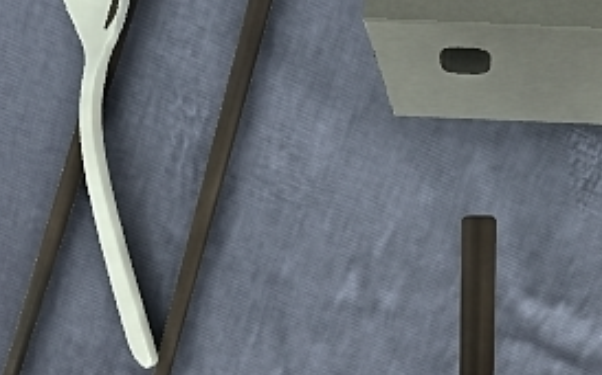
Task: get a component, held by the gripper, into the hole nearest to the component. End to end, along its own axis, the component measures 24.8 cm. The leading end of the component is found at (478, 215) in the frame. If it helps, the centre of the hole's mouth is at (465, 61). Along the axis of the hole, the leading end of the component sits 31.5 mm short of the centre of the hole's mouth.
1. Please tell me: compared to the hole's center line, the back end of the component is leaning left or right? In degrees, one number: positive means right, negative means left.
2

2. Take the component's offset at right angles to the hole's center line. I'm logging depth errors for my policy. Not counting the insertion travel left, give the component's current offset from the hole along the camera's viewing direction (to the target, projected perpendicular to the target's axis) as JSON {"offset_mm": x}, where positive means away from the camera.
{"offset_mm": -3.0}

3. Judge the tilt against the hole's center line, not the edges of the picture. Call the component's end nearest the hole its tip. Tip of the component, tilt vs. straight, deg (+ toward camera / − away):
15°
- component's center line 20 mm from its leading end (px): (477, 327)
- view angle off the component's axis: 90°
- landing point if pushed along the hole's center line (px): (486, 54)
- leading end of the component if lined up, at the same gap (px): (457, 218)
